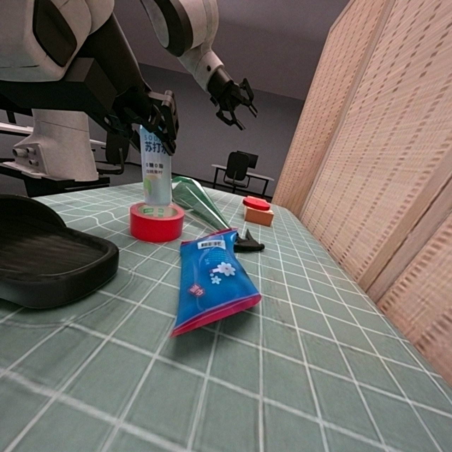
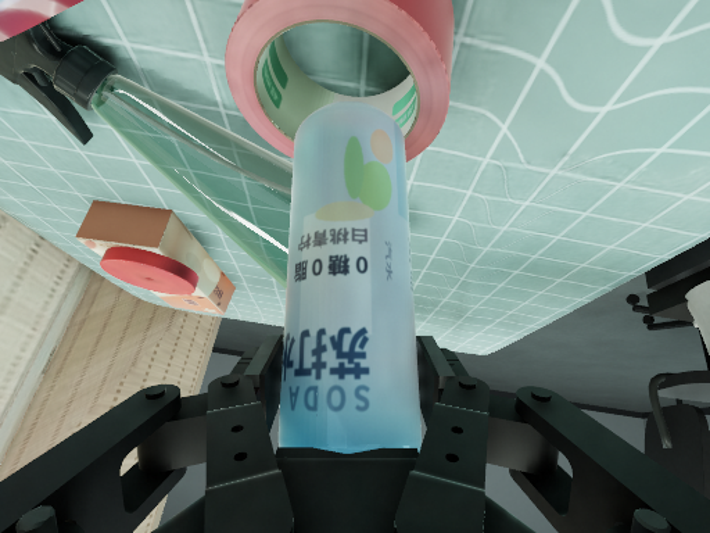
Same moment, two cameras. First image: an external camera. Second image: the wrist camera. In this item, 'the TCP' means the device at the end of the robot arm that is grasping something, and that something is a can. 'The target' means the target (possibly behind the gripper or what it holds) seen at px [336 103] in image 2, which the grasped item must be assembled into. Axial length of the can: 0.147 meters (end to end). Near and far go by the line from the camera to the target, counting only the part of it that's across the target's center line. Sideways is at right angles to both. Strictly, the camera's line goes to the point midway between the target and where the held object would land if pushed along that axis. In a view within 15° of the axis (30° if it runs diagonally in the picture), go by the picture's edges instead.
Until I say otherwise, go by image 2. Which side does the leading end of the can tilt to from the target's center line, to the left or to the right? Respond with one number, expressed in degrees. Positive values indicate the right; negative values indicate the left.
-10
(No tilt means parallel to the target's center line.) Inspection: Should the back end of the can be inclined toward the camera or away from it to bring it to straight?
The back end should be inclined 4° toward the camera.
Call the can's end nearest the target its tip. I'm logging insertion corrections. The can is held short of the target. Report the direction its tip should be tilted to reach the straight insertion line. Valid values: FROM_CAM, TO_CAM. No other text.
FROM_CAM
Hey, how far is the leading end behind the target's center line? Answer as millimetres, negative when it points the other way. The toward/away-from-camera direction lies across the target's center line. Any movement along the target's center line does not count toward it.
9.3
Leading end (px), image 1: [158, 205]
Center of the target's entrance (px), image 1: [158, 210]
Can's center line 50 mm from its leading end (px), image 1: [157, 180]
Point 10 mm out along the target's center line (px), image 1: [159, 205]
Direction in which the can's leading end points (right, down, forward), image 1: [-0.08, 0.96, 0.27]
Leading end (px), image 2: [349, 132]
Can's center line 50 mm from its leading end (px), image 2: [349, 228]
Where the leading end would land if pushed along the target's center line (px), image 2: [351, 123]
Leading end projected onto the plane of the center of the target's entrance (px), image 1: [158, 207]
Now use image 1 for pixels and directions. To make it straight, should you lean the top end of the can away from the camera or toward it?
toward
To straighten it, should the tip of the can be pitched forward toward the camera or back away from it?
The tip should be pitched back away from the camera.
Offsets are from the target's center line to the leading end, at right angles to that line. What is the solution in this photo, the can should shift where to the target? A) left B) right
B
